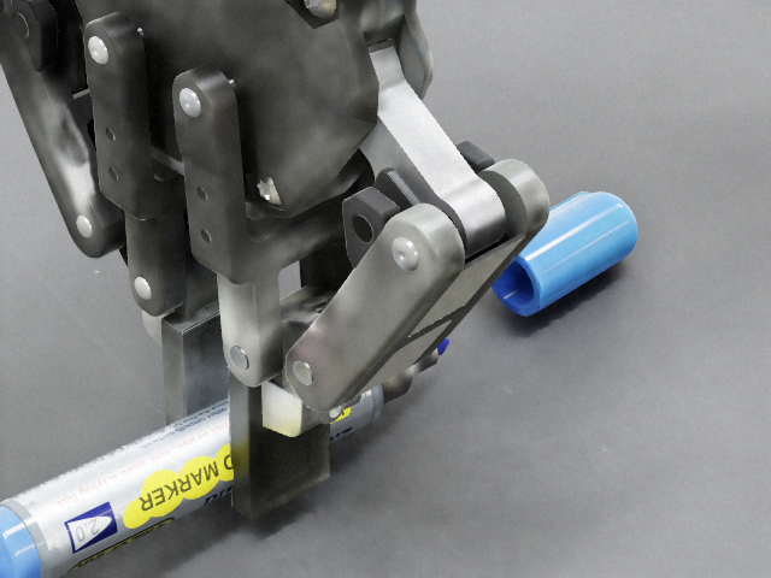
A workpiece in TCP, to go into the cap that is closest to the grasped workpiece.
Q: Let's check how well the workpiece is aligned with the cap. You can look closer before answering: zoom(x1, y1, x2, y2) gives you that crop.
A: zoom(420, 190, 620, 390)
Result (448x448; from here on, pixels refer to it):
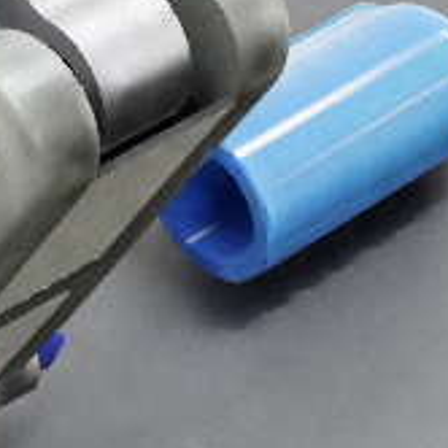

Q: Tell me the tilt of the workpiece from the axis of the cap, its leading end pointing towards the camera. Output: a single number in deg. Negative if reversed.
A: -4

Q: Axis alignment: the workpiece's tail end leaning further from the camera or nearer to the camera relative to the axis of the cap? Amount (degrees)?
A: Nearer, 4°

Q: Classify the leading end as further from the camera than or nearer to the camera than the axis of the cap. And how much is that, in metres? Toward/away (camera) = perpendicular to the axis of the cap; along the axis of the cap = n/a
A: Nearer, 0.003 m

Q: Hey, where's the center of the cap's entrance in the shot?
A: (207, 206)

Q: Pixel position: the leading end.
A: (61, 336)

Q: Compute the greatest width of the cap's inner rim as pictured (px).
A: 127 px

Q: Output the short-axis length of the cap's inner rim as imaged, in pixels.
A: 75 px

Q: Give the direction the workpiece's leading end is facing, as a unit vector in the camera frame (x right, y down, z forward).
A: [0.74, -0.33, 0.59]

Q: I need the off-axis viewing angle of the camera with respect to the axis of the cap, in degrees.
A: 54°

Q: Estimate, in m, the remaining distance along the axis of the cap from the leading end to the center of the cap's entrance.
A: 0.025 m

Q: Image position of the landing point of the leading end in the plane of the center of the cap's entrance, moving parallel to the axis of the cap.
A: (238, 229)
